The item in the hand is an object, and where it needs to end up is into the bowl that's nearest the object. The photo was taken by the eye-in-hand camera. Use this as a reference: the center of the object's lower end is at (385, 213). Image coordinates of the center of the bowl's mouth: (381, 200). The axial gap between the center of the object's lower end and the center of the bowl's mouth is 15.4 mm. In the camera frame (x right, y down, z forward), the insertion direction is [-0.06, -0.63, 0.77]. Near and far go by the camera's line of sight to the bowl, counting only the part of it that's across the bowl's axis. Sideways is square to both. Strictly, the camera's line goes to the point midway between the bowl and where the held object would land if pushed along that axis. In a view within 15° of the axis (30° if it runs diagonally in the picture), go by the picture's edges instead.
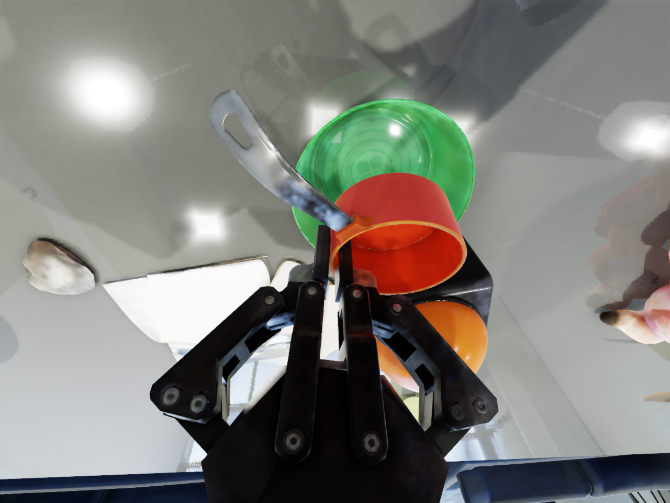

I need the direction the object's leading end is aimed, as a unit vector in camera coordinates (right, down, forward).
[-0.02, -0.83, 0.55]
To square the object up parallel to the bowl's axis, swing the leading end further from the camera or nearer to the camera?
further
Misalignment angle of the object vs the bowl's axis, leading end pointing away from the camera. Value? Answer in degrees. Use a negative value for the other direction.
-15
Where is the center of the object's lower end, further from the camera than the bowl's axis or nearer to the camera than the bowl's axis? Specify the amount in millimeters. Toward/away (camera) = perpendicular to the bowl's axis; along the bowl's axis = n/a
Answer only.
0.7 mm further
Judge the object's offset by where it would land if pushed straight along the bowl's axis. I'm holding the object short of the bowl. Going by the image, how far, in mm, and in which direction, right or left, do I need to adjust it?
1.0 mm, right
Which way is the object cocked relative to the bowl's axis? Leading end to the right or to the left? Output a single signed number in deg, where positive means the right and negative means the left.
+8
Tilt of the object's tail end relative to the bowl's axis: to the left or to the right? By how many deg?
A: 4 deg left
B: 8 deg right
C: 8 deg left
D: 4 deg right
C
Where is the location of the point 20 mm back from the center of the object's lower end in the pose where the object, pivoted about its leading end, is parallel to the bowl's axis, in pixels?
(392, 232)
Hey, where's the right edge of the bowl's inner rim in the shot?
(472, 164)
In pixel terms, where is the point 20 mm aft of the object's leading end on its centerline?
(389, 240)
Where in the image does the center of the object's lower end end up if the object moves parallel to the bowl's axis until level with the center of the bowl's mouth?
(380, 201)
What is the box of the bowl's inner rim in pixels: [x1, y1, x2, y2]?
[293, 102, 472, 266]
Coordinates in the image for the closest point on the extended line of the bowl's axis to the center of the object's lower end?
(386, 212)
